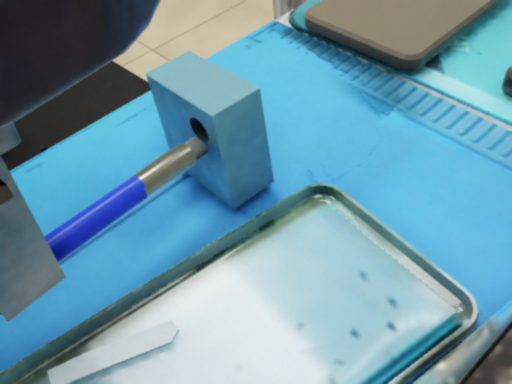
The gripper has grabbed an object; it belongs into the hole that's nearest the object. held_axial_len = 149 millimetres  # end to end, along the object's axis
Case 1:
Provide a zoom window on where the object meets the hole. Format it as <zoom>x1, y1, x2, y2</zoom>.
<zoom>90, 80, 240, 230</zoom>
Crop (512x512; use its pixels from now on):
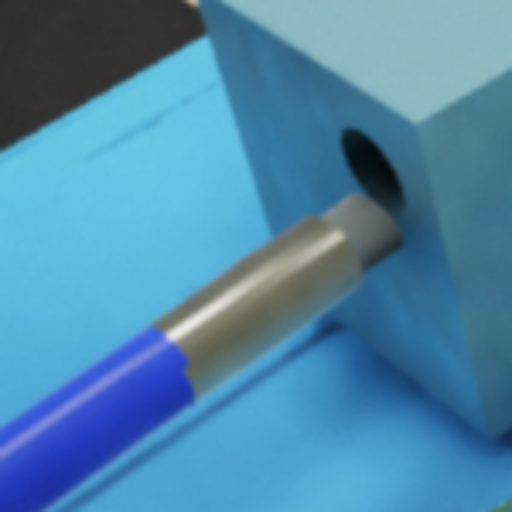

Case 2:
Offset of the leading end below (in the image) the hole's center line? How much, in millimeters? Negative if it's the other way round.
+4.5

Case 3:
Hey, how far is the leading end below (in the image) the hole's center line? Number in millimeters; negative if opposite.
+4.5

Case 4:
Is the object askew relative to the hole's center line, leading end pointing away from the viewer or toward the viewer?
Away

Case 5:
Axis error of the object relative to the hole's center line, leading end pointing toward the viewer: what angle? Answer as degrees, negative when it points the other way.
-6

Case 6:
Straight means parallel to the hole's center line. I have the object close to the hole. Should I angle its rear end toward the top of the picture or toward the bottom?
Top

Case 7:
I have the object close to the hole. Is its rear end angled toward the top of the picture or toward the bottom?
Bottom

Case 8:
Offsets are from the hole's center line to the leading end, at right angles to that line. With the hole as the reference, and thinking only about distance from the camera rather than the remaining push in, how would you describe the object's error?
Further from the camera than the target

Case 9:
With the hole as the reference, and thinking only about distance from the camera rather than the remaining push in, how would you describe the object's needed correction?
Closer to the camera

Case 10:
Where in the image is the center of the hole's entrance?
[372, 171]

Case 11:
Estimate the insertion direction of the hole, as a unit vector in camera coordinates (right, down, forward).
[0.76, -0.52, 0.40]

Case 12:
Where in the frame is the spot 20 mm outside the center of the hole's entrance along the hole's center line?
[210, 267]

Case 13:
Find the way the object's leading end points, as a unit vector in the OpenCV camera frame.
[0.67, -0.55, 0.49]

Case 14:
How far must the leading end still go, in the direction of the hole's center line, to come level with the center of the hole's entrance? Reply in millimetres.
1.8 mm

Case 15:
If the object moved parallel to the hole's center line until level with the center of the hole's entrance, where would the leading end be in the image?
[389, 213]

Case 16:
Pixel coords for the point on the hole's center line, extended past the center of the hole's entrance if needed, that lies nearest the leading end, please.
[358, 180]
